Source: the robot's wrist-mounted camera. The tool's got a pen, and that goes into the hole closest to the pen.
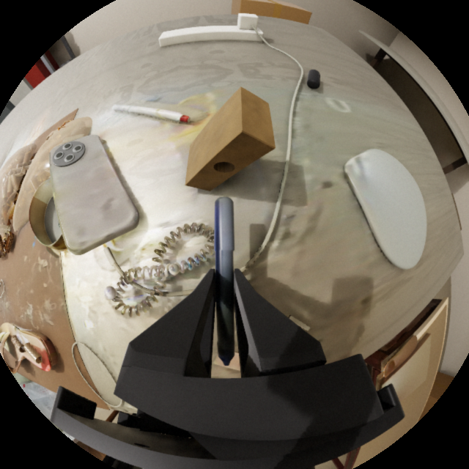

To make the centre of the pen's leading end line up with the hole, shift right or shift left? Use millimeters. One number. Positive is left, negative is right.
0.5
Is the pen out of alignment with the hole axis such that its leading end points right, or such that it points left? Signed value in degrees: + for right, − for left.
-1
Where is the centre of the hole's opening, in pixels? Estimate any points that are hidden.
(224, 167)
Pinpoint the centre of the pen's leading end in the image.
(224, 199)
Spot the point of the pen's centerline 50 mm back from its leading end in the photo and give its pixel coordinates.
(224, 274)
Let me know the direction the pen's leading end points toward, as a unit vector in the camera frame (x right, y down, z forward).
[-0.01, -0.98, 0.17]
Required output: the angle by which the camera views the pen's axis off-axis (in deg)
69 deg
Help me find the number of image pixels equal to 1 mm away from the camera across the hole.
0.7
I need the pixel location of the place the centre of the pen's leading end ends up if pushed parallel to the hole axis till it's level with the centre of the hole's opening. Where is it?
(225, 169)
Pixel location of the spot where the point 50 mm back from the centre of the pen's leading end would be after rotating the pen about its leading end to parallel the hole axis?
(223, 274)
